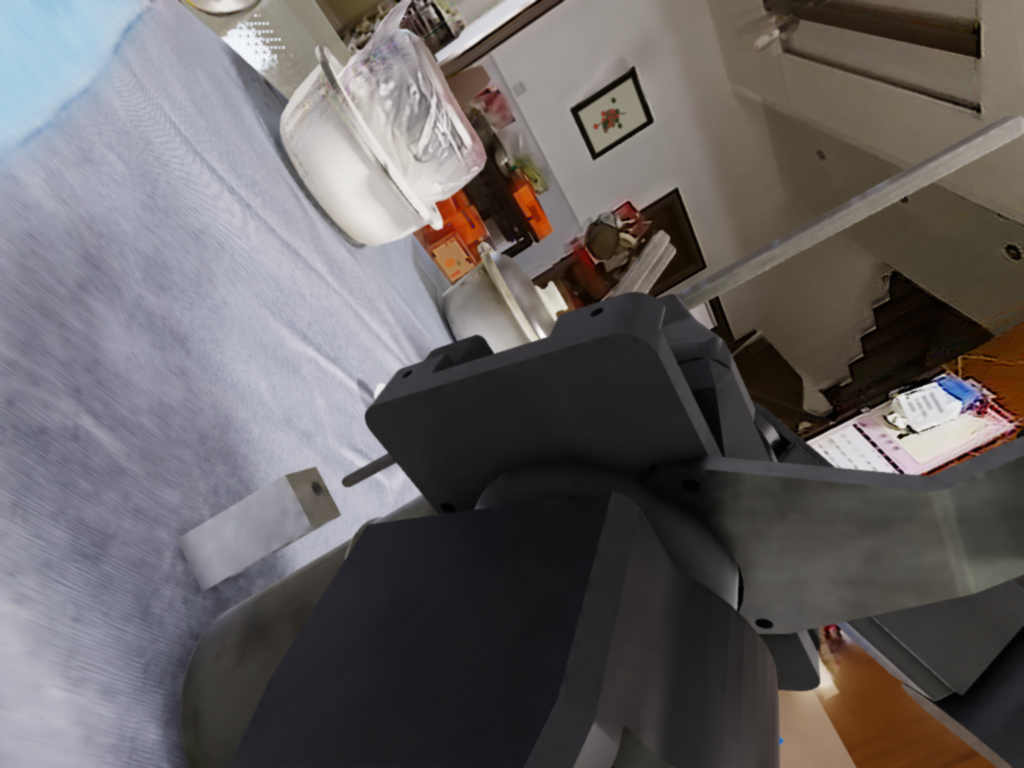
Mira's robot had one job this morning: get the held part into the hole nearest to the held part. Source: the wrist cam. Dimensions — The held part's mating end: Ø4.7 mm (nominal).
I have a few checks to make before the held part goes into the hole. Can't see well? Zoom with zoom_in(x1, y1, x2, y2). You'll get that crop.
zoom_in(280, 410, 420, 550)
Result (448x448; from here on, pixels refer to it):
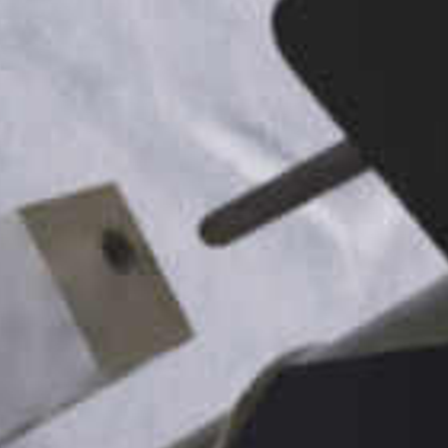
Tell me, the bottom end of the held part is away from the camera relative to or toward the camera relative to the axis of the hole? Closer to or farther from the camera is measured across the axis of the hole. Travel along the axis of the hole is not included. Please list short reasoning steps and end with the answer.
Leading end at [205, 235], hole at [120, 252]
Gap along the axis ≈ 7.3 mm
Pushed straight in, it lands at [156, 264]
Its miss has a component of 25.3 px away from the camera
Scale that way ≈ 4.47 px/mm
Offset = 25.3 / 4.47 = 5.7 mm
Answer: Away
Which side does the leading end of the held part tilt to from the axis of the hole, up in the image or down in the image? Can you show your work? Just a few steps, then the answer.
Leading end at [205, 235]
20 mm back along its center line: [346, 160]
If it were straight, that would be at [344, 154]
The difference has a component of 5.5 px down in the image
At about 8.6 px/mm, that's 5.5 / 8.6 = 0.6 mm
Its rear end leans asin(0.6 / 20) = 2° that way, so its leading end points up in the image
Answer: Up
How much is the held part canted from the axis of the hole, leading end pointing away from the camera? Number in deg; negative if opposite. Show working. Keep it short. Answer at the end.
Leading end at [205, 235]
20 mm back along its center line: [346, 160]
If it were straight, that would be at [344, 154]
The difference has a component of 1.3 px toward the camera
At about 3.47 px/mm, that's 1.3 / 3.47 = 0.4 mm
Its rear end leans asin(0.4 / 20) = 1° that way, so its leading end points away from the camera
Answer: 1
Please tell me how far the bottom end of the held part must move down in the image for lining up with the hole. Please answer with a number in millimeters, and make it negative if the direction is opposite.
-3.3
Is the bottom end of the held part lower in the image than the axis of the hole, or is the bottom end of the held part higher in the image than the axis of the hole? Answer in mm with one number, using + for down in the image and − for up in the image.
3.3
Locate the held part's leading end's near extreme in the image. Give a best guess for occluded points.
[197, 240]
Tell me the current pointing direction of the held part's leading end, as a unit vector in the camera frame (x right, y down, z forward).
[-0.87, 0.47, 0.18]
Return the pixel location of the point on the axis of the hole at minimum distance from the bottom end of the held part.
[171, 223]
